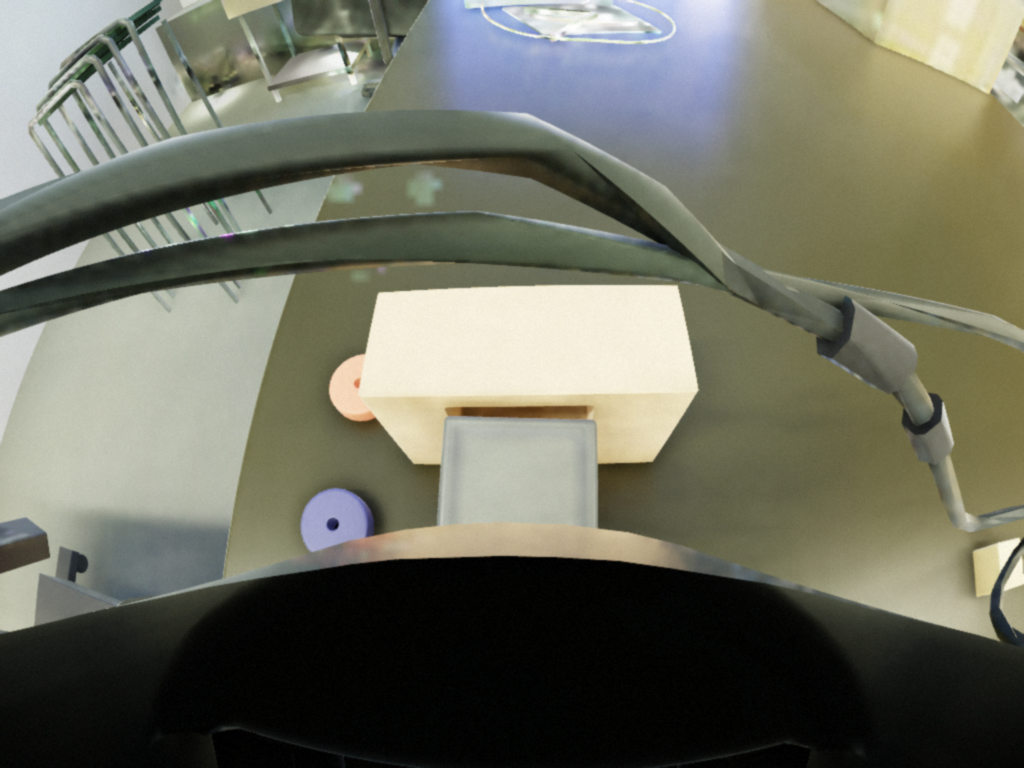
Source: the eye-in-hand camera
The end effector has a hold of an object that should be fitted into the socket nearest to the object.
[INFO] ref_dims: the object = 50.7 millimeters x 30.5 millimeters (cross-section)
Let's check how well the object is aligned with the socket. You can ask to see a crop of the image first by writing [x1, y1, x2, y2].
[390, 320, 680, 610]
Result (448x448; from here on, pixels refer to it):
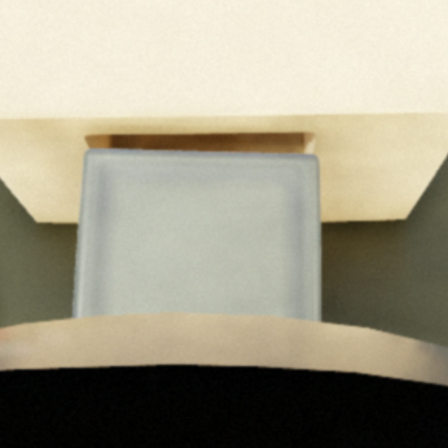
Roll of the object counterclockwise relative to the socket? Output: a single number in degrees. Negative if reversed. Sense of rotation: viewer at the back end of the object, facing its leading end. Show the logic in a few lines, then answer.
Across its leading end, its midline runs from (92, 165) to (310, 170)
Matched to the socket, that would run from (93, 167) to (310, 169)
So it's rolled about 3° clockwise
=> -3
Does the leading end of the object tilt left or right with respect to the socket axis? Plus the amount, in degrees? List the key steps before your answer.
Leading end at (201, 168)
30 mm back along its center line: (197, 298)
If it were straight, that would be at (199, 296)
The difference has a component of 2.1 px left
At about 4.57 px/mm, that's 2.1 / 4.57 = 0.5 mm
Its back end leans asin(0.5 / 30) = 1° that way, so its leading end points right
=> 1 degree right
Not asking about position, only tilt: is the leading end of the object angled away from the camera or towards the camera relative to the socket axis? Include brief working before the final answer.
If it were straight, the object would be seen about 68° from end-on
It's seen about 74° from end-on
Its back end leans 74 - 68 = 6° away from the camera, so its leading end points towards the camera
=> towards
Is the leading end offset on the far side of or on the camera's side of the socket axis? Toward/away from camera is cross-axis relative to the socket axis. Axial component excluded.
camera's side
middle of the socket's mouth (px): (202, 161)
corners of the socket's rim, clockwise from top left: (82, 134), (317, 131), (306, 183), (106, 185)
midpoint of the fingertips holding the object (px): (192, 430)
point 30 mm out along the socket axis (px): (201, 282)
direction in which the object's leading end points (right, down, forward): [0.03, -0.93, 0.36]
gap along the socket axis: 4.6 mm
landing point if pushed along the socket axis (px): (201, 150)
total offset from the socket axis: 6.9 mm
